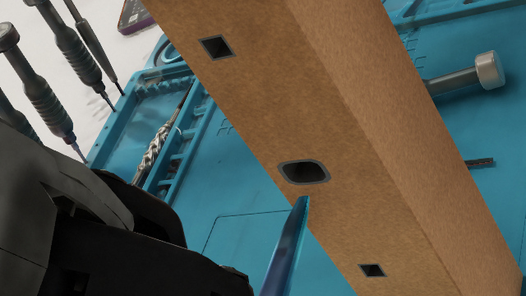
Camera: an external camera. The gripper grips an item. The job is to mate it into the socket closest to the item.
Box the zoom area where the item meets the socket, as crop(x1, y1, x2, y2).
crop(200, 100, 390, 290)
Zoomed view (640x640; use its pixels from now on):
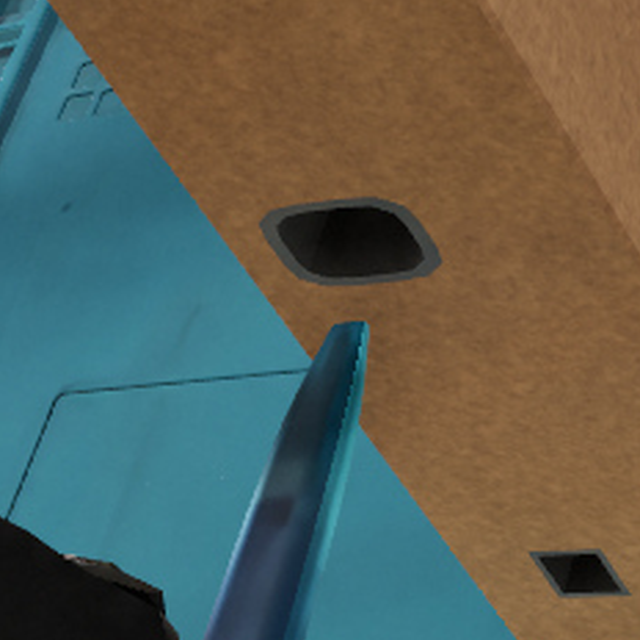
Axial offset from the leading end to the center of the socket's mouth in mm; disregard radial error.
7 mm
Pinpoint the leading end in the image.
(351, 326)
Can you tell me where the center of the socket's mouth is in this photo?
(349, 242)
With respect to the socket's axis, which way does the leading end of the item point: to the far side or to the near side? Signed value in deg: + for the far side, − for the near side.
-1
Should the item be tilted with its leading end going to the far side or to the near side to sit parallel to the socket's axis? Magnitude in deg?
1° to the far side
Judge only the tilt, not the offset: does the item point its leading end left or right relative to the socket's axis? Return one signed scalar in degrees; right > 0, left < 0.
-1
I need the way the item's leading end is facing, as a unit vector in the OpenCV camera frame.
[0.28, -0.76, 0.58]
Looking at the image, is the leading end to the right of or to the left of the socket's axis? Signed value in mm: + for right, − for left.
2
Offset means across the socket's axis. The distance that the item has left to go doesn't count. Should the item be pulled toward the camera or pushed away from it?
pulled
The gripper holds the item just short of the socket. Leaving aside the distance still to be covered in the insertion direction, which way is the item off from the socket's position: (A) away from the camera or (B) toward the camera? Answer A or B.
A
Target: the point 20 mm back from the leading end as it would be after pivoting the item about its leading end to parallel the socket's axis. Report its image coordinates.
(286, 518)
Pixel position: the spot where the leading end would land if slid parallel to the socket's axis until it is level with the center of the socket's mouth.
(373, 261)
